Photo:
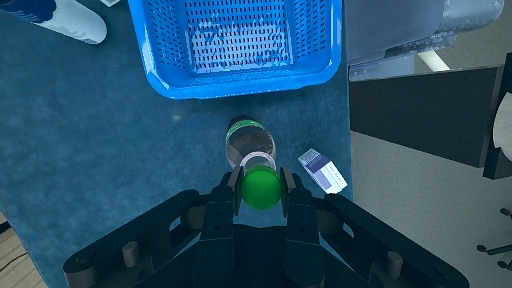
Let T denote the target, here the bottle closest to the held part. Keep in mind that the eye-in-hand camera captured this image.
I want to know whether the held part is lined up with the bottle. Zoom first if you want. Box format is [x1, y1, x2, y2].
[220, 130, 320, 230]
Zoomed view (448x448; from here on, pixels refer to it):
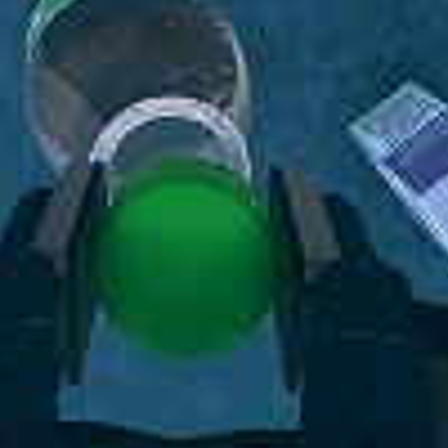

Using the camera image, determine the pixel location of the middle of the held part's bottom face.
(186, 241)

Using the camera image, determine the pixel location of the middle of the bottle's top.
(181, 209)

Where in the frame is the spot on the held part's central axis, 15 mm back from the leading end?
(184, 267)

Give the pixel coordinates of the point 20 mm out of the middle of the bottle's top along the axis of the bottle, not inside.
(200, 261)

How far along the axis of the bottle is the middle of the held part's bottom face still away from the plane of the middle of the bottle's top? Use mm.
7.0 mm

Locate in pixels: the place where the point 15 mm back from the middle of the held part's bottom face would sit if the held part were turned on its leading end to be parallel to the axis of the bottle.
(200, 284)

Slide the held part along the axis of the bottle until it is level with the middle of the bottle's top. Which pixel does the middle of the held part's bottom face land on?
(180, 224)

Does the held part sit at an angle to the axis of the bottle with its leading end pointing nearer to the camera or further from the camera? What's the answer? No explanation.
Further

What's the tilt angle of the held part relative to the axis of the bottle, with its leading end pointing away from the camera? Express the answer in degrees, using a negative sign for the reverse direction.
14

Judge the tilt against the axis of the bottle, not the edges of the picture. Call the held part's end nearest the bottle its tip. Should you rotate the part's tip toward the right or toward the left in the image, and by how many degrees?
Toward the left, 6°

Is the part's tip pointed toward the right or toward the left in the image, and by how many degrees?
Toward the right, 6°

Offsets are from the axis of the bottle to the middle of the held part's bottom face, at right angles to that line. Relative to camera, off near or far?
Far

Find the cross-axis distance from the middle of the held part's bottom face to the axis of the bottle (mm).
3.0 mm
